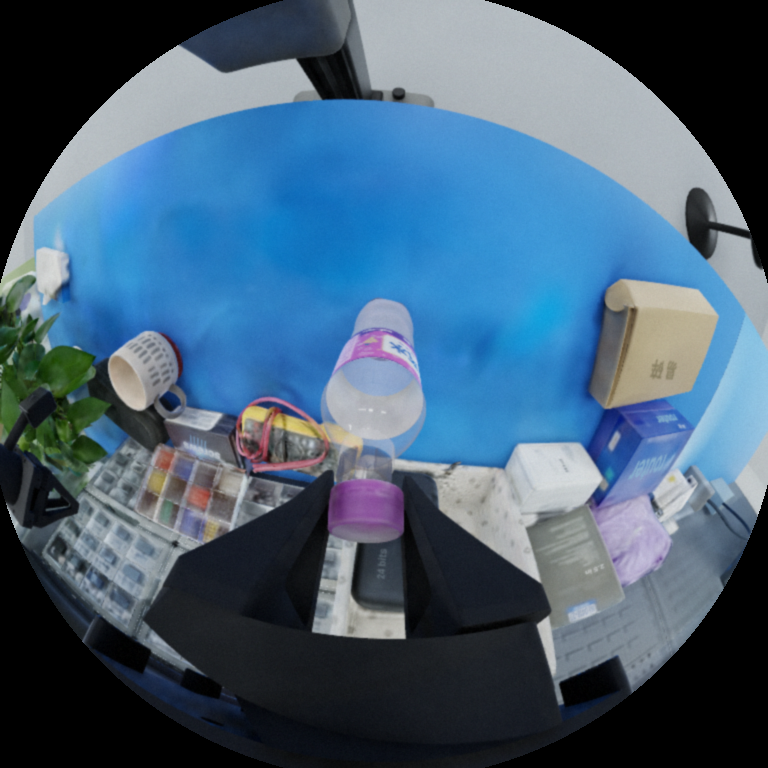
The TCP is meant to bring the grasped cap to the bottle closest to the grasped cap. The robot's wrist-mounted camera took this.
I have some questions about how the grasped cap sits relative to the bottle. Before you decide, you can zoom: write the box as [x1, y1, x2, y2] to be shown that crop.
[290, 410, 420, 540]
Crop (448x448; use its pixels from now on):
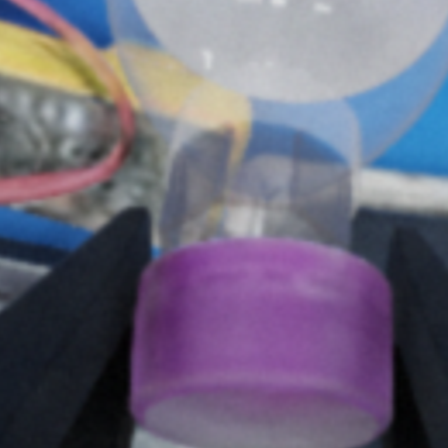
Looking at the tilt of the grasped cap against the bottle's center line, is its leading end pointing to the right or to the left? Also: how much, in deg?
Left, 3.7°
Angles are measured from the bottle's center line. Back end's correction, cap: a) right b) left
b
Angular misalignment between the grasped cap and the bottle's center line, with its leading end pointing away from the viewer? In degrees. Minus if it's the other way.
-10.6
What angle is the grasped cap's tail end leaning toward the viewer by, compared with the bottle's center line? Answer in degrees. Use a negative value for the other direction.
-10.6
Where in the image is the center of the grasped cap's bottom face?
(264, 295)
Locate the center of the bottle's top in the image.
(252, 261)
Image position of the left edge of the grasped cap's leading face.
(138, 285)
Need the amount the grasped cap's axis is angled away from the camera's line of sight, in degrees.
64.7°
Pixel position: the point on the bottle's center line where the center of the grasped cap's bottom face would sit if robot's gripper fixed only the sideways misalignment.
(248, 294)
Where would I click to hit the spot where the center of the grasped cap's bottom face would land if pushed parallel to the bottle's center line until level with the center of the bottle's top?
(268, 262)
